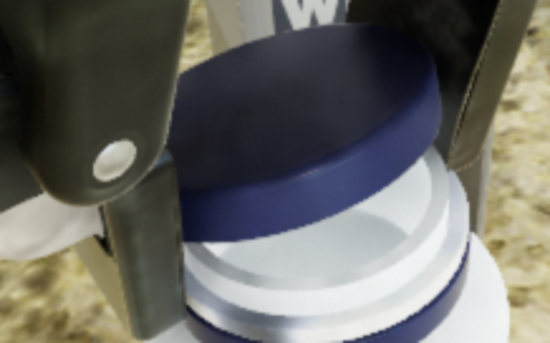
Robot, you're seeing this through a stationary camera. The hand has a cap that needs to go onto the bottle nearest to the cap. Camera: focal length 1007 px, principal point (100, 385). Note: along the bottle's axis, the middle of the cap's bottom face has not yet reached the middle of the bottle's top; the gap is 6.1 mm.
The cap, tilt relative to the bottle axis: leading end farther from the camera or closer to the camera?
Closer
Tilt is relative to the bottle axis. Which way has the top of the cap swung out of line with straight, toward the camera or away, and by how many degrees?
Away from the camera, 11°
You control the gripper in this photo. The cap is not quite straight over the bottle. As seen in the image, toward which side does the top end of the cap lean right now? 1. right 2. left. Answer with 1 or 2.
2
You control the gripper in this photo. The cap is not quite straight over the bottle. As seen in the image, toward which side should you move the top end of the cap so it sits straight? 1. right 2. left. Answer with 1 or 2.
1
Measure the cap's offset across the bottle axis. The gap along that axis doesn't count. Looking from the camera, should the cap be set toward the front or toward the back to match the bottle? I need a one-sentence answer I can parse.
It should be set toward the front.
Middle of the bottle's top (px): (307, 192)
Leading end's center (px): (274, 149)
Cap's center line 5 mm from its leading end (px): (264, 112)
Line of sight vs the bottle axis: 49°
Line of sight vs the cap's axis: 63°
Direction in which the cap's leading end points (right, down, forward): [0.35, 0.73, 0.58]
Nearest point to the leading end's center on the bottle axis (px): (303, 153)
